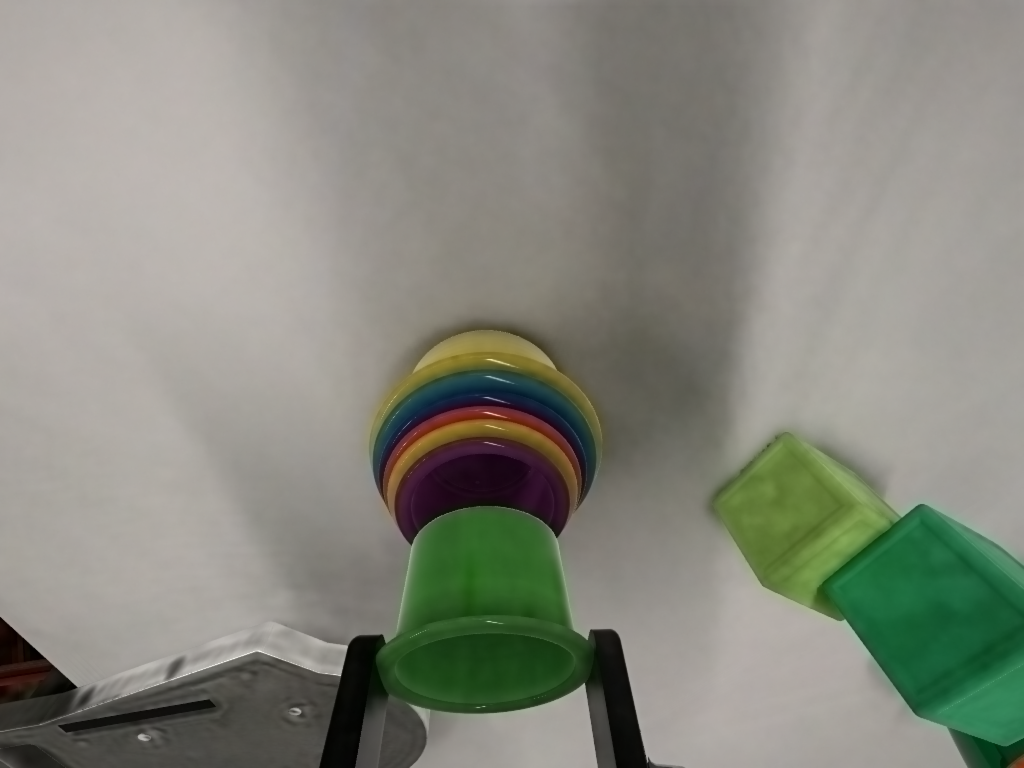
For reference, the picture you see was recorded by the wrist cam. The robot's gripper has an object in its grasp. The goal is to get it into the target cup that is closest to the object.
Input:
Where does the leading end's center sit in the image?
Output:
x=485, y=545
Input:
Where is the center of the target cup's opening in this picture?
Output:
x=483, y=513
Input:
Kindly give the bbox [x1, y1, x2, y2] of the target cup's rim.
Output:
[408, 455, 555, 564]
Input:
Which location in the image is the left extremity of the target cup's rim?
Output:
x=408, y=515
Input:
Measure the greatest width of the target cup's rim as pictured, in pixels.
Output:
148 px
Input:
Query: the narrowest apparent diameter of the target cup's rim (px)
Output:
108 px
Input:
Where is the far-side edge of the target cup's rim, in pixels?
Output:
x=484, y=565
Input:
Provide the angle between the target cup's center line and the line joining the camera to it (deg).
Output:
43.8°
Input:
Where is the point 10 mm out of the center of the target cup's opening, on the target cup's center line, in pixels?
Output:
x=483, y=536
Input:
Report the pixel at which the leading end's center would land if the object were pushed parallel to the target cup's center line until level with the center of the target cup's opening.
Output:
x=485, y=513
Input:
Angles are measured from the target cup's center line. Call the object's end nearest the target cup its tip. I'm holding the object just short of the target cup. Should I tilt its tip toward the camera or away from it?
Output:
Away from the camera.
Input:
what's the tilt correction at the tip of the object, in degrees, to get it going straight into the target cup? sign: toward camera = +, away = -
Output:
-9.8°
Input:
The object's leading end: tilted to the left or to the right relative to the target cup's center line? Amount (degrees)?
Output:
Right, 0.5°
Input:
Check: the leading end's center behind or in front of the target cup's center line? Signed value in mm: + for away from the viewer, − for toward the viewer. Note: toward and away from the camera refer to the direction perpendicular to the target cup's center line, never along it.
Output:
-0.2
